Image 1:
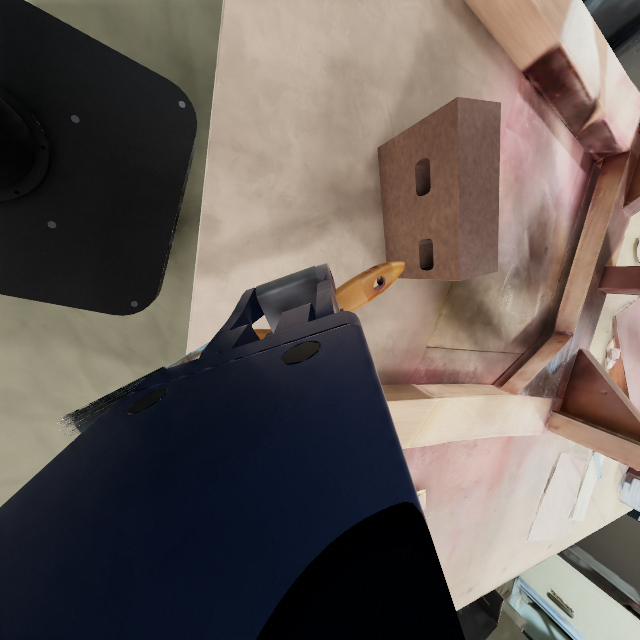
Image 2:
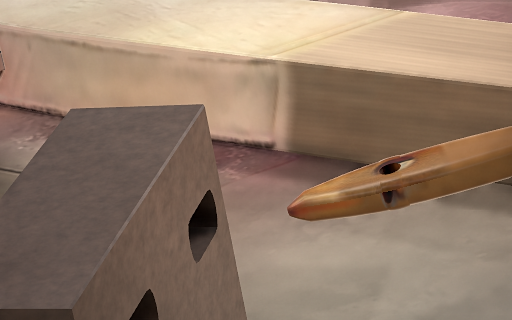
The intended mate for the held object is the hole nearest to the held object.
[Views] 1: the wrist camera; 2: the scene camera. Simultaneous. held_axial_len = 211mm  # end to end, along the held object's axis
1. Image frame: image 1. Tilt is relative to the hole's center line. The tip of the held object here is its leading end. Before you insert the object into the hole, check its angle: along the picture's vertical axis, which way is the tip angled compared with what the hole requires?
Up
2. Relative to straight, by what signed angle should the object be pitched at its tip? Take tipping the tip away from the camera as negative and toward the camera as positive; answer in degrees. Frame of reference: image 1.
+7°
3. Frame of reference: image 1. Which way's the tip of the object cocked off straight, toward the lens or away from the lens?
Away
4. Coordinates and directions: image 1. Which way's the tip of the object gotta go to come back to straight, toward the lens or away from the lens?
Toward
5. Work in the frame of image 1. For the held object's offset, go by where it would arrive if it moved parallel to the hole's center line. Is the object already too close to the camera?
Yes
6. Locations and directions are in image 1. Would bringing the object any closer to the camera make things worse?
Yes
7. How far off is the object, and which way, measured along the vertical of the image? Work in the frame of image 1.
3.1 mm toward the bottom
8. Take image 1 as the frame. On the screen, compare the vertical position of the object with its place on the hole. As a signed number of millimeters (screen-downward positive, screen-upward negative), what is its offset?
+3.1 mm
